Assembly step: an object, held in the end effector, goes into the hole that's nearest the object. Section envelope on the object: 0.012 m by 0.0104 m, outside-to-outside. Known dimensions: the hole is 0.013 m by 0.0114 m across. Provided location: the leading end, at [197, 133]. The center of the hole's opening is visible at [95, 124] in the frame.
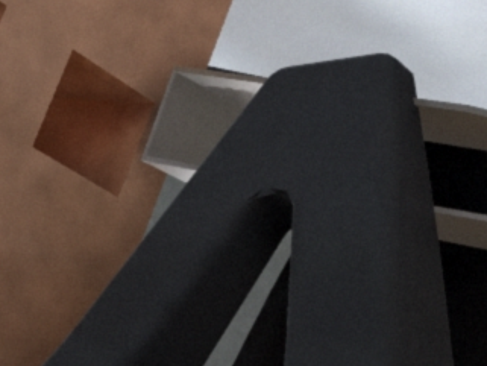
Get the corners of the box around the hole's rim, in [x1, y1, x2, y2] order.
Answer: [32, 49, 154, 197]
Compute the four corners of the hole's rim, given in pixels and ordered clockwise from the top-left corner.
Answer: [72, 49], [154, 103], [118, 197], [32, 146]
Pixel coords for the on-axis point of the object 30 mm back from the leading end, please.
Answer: [415, 170]
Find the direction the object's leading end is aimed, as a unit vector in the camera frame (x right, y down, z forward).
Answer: [-0.63, -0.04, 0.77]
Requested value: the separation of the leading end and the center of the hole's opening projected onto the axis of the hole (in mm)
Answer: 10 mm
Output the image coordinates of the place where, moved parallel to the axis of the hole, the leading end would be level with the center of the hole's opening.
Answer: [132, 128]
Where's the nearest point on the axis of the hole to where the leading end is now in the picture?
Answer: [159, 128]
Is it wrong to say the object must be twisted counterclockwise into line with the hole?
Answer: Yes
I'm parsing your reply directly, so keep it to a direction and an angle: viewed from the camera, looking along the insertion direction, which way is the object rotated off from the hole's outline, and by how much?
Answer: counterclockwise 5°
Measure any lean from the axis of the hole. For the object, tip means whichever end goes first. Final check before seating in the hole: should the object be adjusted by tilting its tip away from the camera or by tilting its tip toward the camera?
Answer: It should be adjusted by tilting its tip 2° toward the camera.
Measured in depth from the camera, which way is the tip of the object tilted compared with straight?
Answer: Away from the camera
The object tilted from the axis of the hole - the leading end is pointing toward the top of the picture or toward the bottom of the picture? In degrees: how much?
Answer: up, 4 deg
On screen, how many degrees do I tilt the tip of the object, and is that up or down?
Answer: 4°, down
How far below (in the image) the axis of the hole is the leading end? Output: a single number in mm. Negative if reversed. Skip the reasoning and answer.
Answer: 0
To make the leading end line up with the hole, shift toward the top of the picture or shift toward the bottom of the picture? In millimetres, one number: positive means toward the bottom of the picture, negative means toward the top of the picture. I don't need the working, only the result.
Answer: 0
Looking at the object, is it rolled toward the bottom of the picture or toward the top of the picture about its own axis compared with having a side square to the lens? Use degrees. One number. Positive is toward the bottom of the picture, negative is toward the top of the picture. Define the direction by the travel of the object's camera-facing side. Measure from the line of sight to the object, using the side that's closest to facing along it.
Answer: -14
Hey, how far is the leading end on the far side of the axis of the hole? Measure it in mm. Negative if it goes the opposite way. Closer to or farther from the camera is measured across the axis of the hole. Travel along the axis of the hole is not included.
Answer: 5
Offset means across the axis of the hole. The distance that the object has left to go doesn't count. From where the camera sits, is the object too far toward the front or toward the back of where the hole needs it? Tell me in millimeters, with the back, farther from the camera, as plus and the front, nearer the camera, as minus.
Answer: +5 mm
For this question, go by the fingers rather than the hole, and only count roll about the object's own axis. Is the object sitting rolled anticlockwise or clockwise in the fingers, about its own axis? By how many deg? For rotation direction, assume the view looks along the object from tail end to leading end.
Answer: anticlockwise, 7 deg
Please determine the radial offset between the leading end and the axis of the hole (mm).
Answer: 5 mm
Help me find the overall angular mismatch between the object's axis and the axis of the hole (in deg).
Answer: 4 deg
